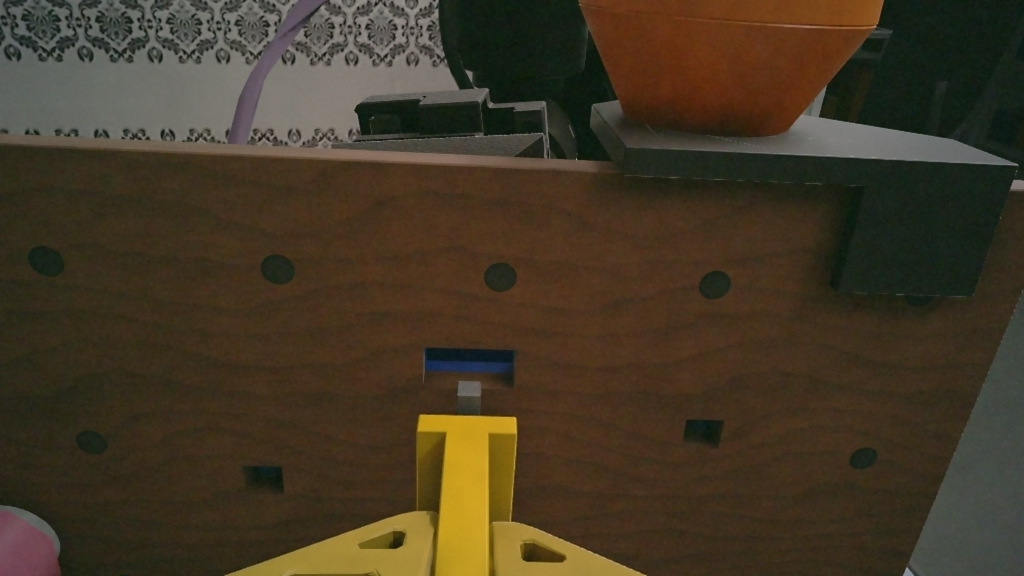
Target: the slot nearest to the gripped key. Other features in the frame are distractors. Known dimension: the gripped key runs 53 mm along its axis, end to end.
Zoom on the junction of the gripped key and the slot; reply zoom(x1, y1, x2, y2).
zoom(280, 206, 650, 576)
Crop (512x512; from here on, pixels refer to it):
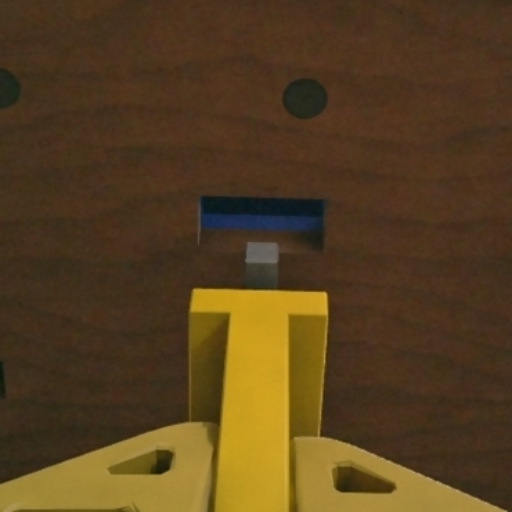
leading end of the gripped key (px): (259, 295)
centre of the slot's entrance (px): (262, 225)
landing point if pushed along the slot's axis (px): (261, 210)
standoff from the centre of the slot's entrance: 19.5 mm
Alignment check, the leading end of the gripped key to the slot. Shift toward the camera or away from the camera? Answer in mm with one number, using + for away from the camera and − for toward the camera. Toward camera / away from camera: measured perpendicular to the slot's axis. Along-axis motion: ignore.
2.4
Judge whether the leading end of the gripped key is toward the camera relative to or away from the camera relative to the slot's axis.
toward
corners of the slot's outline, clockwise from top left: (198, 196), (327, 200), (323, 253), (198, 249)
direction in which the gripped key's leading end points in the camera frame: [-0.03, -0.45, 0.89]
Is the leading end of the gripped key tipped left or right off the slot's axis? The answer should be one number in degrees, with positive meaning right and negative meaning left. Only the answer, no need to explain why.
1
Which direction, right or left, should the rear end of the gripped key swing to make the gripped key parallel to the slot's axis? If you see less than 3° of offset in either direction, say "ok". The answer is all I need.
ok
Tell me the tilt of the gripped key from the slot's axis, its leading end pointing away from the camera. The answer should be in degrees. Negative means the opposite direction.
0
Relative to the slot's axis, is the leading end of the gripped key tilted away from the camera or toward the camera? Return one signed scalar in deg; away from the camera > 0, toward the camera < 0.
0
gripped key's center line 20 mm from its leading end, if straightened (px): (257, 412)
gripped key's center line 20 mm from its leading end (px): (255, 412)
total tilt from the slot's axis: 1°
